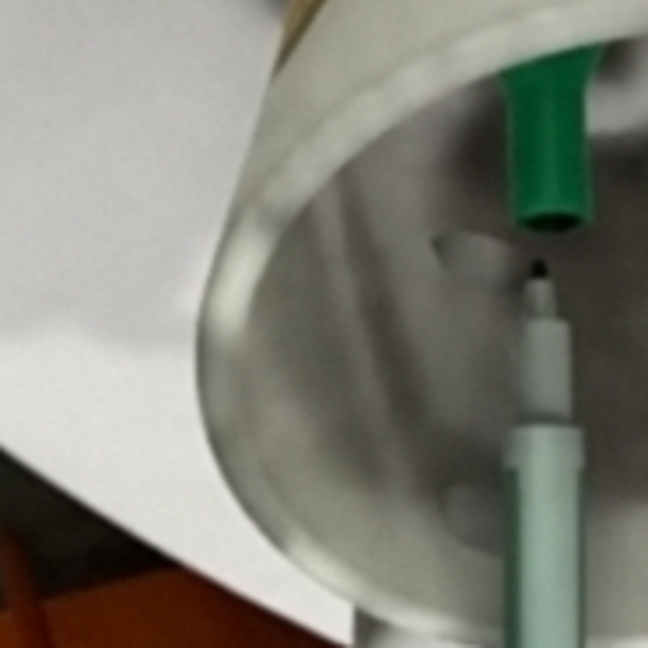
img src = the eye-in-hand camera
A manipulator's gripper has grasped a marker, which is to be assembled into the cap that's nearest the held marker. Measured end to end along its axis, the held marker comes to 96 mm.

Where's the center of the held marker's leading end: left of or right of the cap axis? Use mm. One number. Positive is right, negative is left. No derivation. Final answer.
-2
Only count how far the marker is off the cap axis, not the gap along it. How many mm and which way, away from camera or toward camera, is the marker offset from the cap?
4 mm toward the camera.
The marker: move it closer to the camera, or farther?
Farther
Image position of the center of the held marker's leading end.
[538, 258]
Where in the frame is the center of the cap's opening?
[552, 222]
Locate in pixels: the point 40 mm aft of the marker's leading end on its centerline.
[544, 582]
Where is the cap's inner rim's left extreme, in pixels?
[523, 222]
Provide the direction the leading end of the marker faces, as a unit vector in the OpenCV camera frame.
[0.00, -1.00, -0.03]
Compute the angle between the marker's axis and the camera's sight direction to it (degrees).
76°
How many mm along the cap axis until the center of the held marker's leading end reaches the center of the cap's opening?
6 mm
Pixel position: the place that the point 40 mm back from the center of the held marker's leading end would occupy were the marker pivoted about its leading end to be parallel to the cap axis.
[547, 581]
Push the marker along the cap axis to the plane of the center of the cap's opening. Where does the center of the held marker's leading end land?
[536, 213]
